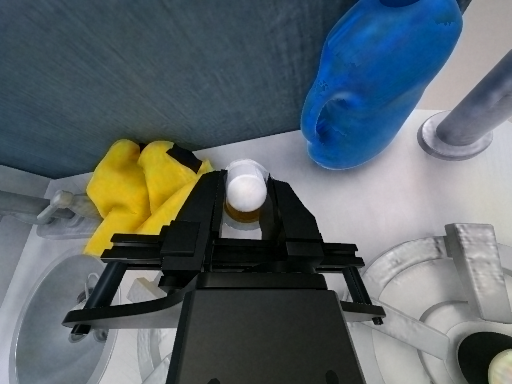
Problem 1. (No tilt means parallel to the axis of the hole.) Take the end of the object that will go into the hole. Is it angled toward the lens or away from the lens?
Toward the lens

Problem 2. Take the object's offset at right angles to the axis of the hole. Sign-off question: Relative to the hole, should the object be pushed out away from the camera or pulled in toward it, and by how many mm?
Out away from the camera, 14.3 mm

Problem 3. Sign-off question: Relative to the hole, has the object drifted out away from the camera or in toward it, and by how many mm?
In toward the camera, 14.3 mm
